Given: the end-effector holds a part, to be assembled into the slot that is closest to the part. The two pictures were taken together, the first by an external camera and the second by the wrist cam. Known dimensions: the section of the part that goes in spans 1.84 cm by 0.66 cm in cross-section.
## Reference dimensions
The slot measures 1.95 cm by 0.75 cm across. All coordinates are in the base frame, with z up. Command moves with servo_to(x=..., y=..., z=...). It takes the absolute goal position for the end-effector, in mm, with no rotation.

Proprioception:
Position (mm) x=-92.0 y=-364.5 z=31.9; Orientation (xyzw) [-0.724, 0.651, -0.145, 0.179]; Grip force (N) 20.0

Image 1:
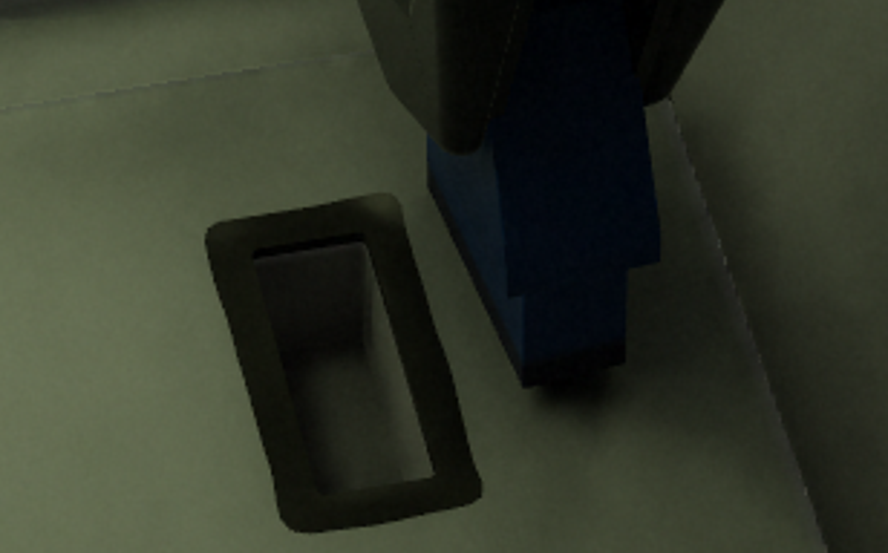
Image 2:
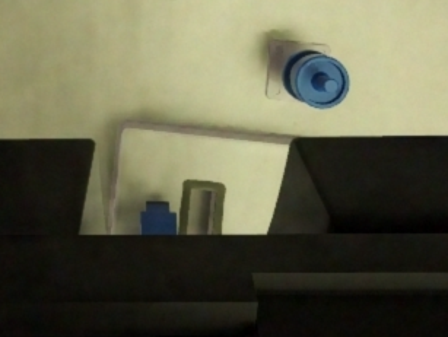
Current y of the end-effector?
-364.5 mm
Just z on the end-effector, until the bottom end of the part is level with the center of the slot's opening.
servo_to(x=-92.0, y=-364.5, z=30.7)
